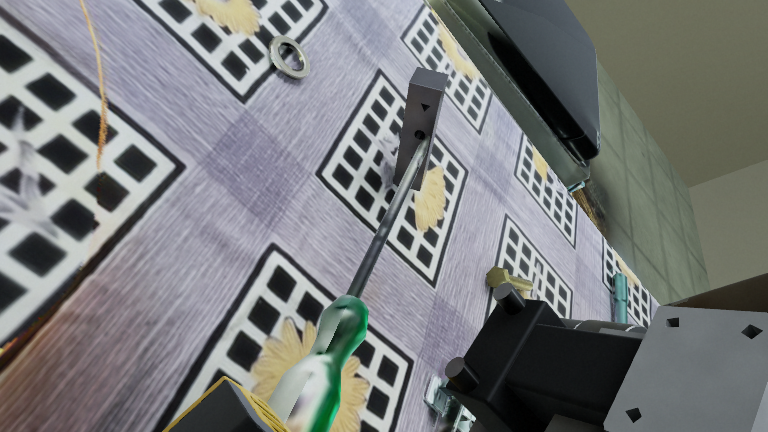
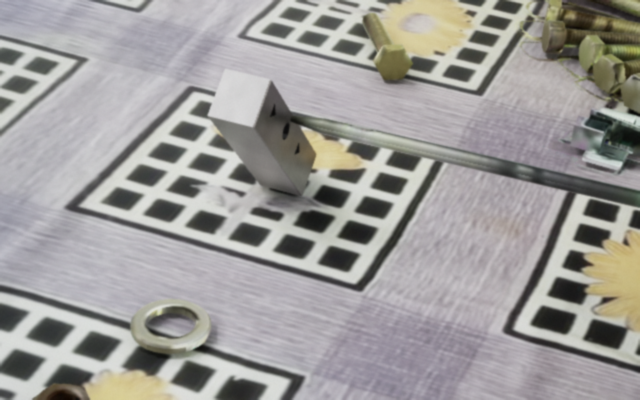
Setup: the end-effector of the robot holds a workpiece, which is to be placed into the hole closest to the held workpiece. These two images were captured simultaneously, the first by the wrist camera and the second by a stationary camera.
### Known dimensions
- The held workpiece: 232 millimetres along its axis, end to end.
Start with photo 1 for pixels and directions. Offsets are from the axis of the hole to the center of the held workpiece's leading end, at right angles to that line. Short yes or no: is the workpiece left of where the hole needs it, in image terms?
No

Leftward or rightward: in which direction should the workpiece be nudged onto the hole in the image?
Leftward

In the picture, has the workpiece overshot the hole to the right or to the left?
It has overshot to the right.

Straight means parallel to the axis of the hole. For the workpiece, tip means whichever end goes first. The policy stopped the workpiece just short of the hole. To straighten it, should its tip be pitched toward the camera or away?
Its tip should be pitched toward the camera.

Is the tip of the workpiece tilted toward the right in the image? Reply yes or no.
yes

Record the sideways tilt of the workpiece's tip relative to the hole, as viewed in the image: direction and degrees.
Right, 3°

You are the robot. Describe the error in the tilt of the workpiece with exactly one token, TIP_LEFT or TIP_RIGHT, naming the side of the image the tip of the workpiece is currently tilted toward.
TIP_RIGHT
